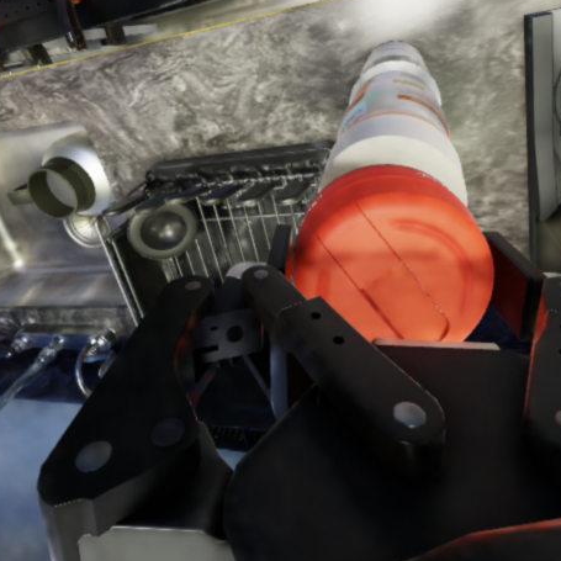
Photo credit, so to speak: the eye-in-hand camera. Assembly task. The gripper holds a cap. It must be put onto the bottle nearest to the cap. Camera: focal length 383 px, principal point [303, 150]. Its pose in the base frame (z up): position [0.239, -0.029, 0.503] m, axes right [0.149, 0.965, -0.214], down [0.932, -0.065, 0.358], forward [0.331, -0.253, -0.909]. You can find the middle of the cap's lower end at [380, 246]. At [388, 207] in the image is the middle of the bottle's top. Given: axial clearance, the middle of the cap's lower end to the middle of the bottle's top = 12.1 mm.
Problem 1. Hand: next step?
Tilt the cap's tail end 11° left and 5° farther from the camera, pivoting on its leading end. Move the cap 3 mm right and 13 mm closer to the camera. Then guide it straight on.

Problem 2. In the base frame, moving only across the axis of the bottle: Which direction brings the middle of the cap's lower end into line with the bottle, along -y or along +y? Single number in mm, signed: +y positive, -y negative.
+4

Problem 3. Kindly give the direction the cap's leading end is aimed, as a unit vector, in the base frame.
[0.07, -0.20, -0.98]

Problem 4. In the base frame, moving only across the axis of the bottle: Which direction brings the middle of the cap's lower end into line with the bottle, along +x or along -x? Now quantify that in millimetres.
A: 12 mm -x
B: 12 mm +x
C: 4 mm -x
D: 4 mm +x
A

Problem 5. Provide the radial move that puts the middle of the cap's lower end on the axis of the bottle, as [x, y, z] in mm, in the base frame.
[-12.4, 4.1, 0.0]
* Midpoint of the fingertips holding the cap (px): [380, 240]
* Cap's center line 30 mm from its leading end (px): [394, 289]
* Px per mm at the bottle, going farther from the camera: 2.0
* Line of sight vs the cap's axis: 31°
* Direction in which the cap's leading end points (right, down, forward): [0.03, -0.28, 0.96]
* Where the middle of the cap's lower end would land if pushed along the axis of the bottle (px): [381, 231]
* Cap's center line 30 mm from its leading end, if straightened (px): [378, 294]
